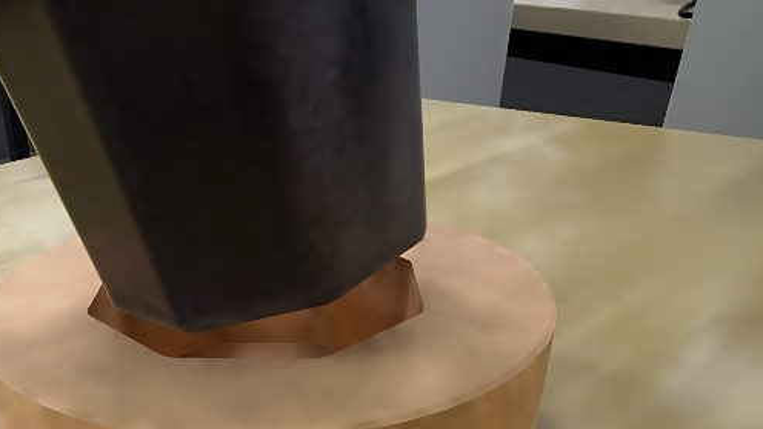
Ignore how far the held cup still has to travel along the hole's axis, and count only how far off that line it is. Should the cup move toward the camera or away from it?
away
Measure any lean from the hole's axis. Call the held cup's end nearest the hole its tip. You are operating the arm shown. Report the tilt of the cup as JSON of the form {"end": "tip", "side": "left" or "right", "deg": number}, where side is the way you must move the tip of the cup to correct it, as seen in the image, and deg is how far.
{"end": "tip", "side": "left", "deg": 13}
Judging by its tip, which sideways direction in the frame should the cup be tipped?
Left
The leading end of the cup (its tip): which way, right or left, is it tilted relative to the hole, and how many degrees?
Right, 13°
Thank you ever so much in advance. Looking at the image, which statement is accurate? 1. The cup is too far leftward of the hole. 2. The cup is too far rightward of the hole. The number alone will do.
2
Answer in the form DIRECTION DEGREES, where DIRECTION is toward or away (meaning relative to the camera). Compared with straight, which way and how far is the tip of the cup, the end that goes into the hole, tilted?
away 3
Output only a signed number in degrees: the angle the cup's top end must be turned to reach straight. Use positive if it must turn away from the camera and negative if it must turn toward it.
3
